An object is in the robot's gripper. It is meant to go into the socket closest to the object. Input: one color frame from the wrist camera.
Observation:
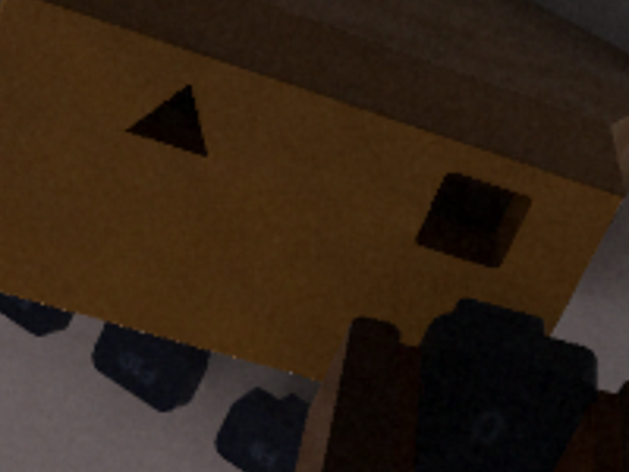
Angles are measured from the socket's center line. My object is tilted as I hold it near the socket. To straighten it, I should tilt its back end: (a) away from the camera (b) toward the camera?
b
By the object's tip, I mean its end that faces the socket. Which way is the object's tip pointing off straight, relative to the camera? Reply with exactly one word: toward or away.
toward
